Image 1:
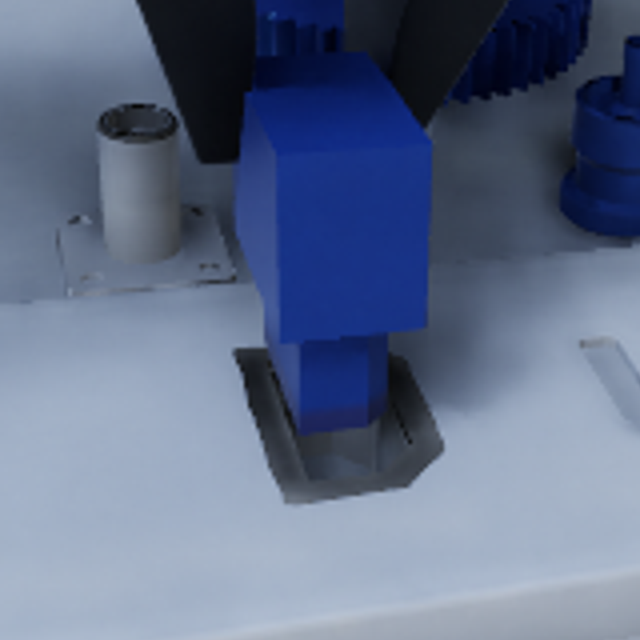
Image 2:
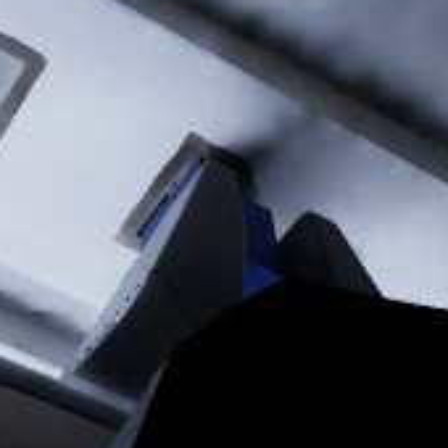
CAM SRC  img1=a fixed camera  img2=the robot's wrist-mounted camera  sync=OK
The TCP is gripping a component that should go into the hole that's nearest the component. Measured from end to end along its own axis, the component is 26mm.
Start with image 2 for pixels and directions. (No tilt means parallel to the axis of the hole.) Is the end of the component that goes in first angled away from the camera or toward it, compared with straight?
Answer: away

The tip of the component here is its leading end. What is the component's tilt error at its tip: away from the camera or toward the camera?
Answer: The tip is off by 3° away from the camera.

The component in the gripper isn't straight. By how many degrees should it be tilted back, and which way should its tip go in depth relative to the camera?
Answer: 3°, tip toward the camera

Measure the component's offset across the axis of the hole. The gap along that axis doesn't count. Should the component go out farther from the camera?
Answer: Yes
